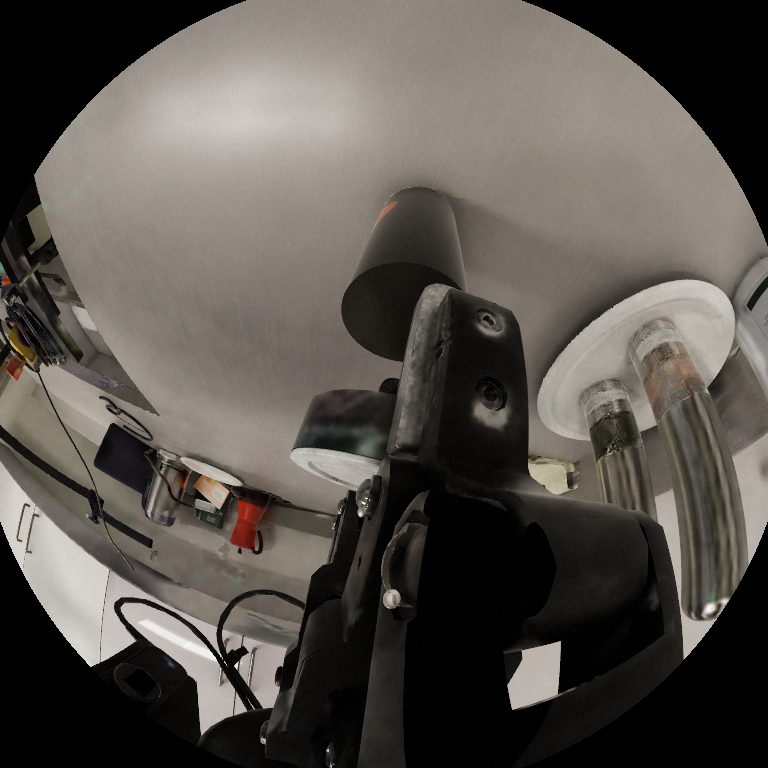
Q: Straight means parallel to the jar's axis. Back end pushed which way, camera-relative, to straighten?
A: Toward the camera.
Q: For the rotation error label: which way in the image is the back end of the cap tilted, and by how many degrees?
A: Left, 5°
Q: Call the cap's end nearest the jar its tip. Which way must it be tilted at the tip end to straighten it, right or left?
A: left
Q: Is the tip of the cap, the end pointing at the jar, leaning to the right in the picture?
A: Yes
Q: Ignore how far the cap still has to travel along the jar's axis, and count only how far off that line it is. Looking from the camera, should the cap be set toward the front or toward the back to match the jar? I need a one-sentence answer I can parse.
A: It should be set toward the front.
